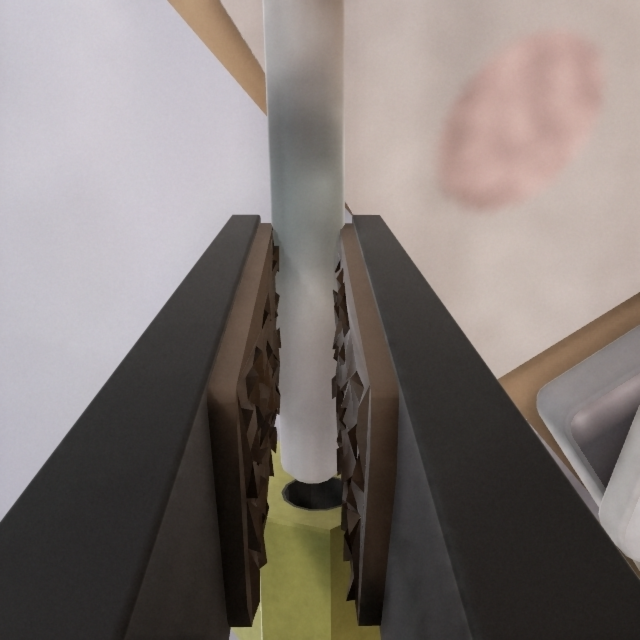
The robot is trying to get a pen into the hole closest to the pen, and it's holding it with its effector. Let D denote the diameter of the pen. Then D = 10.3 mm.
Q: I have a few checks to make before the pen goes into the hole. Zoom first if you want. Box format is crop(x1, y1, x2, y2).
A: crop(110, 230, 430, 550)
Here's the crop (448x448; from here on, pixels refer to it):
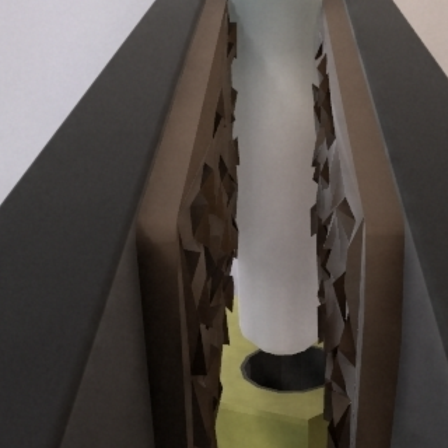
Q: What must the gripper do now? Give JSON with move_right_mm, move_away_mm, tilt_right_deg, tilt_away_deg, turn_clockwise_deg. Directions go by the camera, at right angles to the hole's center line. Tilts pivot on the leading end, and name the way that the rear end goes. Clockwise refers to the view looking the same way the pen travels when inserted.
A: {"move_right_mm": 0.8, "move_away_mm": 0.1, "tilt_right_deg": 0, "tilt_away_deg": 7, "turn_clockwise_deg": 0}
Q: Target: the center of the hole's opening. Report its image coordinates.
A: (291,366)
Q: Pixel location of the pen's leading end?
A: (284,339)
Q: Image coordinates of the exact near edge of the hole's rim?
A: (291,391)
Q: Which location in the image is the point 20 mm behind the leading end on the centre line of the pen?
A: (281,176)
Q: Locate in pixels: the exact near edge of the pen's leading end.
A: (284,363)
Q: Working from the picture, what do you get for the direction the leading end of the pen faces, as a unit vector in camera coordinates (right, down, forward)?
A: [0.01, 0.96, 0.29]
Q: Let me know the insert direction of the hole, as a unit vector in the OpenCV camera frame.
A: [0.01, 0.98, 0.18]
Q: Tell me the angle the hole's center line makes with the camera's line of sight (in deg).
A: 62.1
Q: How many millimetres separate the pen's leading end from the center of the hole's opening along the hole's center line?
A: 3.5 mm
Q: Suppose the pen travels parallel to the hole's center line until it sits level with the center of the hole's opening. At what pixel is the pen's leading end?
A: (284,367)
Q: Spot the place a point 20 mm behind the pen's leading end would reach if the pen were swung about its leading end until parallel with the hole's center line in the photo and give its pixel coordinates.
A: (282,170)
